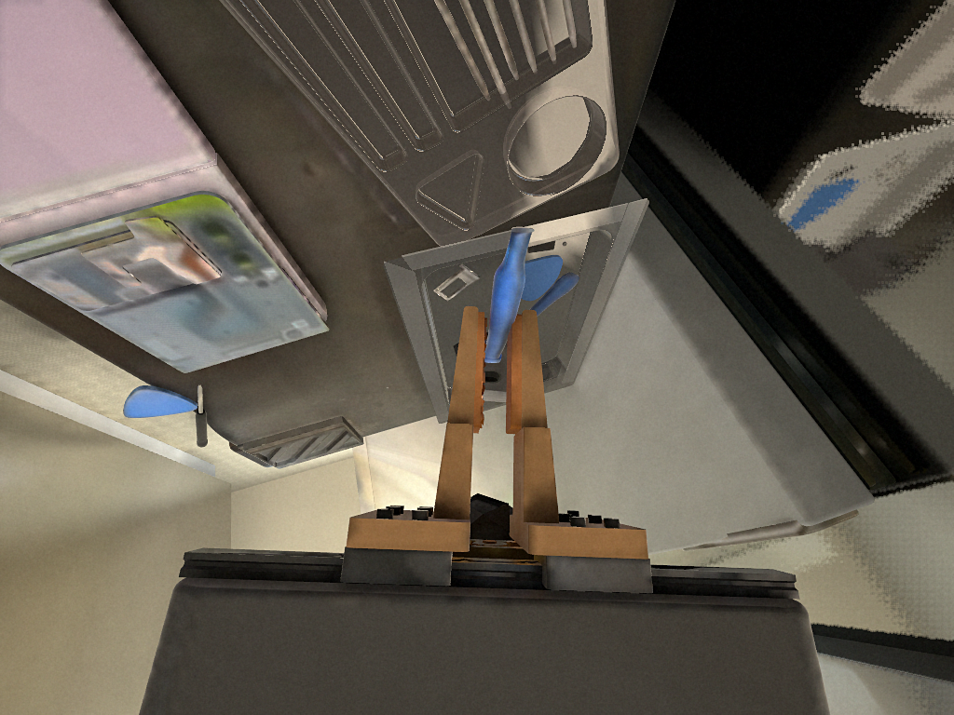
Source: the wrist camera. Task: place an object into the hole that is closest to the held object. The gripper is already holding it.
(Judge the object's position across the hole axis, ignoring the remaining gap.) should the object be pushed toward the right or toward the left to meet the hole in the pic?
toward the right
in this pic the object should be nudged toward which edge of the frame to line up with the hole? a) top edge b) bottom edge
a
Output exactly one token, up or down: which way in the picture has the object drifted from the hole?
down
